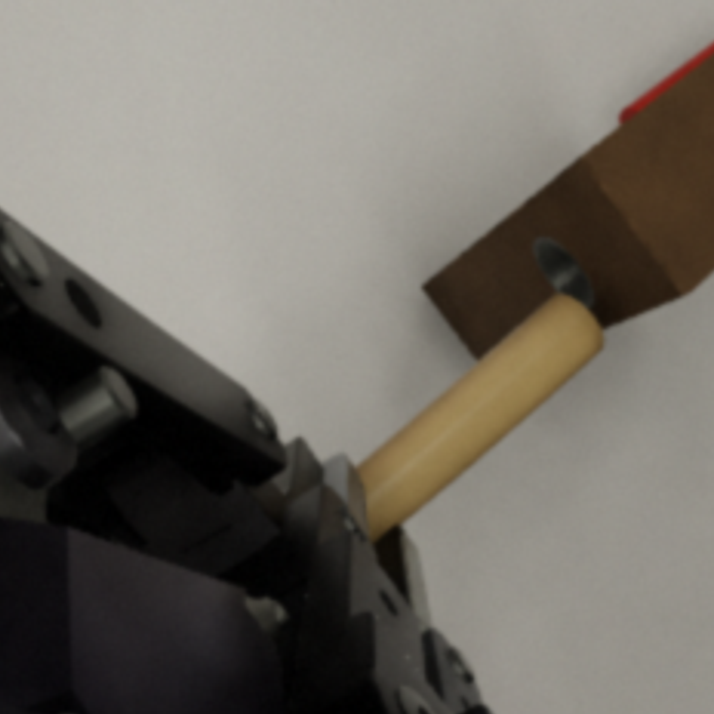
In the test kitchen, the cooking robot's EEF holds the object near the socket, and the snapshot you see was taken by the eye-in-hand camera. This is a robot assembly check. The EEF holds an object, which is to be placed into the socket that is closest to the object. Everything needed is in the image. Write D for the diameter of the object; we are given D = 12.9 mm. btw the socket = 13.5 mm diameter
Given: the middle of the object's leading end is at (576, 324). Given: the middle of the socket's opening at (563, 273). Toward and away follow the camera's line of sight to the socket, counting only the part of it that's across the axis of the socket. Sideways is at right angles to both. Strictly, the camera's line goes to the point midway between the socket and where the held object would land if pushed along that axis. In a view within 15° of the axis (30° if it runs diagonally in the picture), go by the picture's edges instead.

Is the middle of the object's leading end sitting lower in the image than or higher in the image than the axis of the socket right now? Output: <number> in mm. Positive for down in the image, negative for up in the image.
8.4
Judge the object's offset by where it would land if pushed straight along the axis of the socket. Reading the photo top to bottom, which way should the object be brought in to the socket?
Toward the top
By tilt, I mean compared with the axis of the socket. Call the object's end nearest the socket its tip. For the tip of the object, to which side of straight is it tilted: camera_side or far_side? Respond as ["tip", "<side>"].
["tip", "far_side"]
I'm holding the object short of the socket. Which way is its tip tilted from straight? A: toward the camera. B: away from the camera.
B
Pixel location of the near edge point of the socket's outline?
(575, 262)
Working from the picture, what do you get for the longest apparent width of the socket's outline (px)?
76
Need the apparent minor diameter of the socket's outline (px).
30
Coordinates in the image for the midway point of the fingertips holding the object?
(325, 533)
